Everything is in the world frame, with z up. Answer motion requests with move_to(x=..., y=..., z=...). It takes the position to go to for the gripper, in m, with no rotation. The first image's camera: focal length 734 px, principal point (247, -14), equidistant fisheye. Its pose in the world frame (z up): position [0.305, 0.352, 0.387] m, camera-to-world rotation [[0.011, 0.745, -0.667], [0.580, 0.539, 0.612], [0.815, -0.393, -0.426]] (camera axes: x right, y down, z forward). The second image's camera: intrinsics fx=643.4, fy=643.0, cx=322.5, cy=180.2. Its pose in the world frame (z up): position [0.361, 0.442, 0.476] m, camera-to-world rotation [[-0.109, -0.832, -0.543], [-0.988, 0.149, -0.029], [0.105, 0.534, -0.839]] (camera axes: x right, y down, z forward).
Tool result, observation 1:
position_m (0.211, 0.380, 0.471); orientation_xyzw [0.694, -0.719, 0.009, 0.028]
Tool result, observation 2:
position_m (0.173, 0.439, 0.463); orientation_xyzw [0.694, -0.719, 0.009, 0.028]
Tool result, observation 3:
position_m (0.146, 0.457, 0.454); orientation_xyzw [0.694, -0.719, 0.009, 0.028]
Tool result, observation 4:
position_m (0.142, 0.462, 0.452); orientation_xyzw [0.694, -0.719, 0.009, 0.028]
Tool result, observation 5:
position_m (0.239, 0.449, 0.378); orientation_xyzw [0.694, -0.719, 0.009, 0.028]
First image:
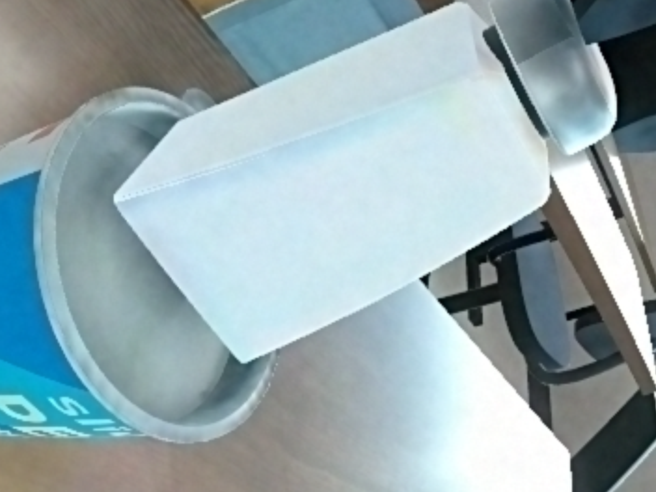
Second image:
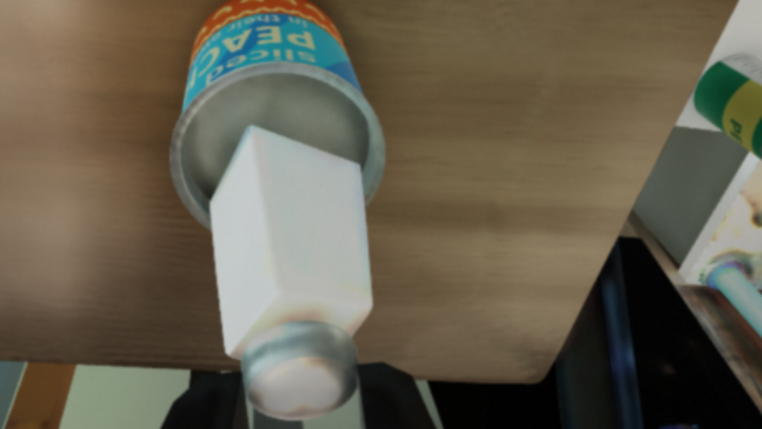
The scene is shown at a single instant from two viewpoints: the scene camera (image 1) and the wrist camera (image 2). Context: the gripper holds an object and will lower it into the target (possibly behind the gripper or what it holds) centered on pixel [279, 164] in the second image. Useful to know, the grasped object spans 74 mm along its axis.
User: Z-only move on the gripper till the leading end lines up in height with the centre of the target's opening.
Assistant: move_to(x=0.239, y=0.449, z=0.373)

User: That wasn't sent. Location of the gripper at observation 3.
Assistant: (0.146, 0.457, 0.454)
